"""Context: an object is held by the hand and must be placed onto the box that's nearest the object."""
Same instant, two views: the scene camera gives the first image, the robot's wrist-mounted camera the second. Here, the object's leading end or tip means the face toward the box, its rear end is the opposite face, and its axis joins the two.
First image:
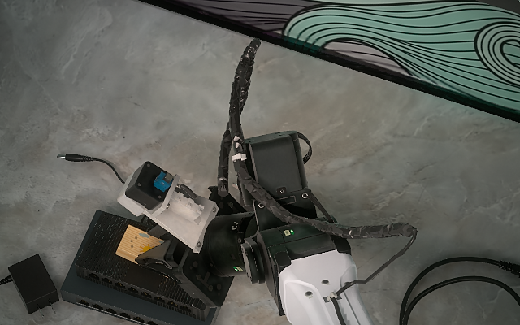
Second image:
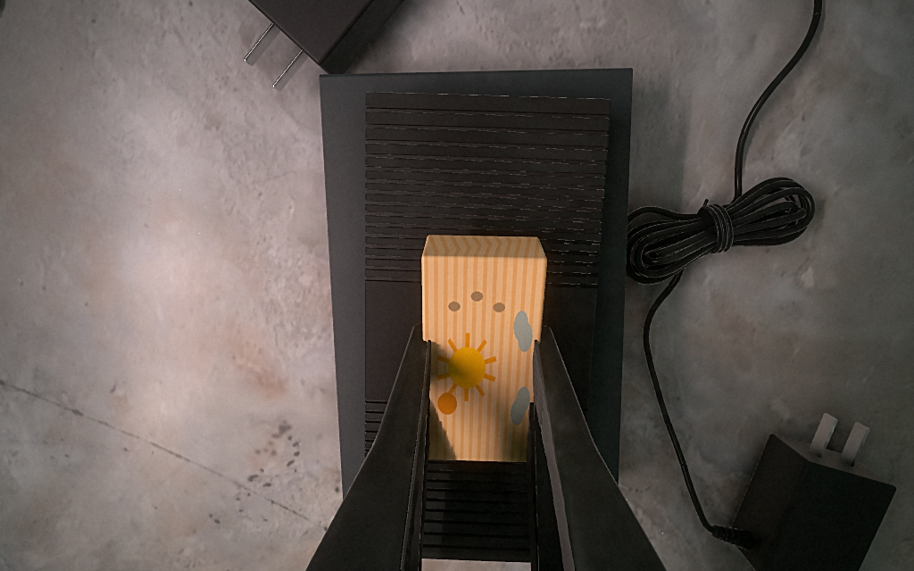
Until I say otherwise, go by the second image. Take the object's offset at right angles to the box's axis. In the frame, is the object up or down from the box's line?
It's up from the line in the frame.
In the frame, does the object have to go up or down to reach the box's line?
It has to go down in the frame.
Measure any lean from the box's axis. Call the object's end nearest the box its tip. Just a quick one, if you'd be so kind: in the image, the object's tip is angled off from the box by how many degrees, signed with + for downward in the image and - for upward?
-14°
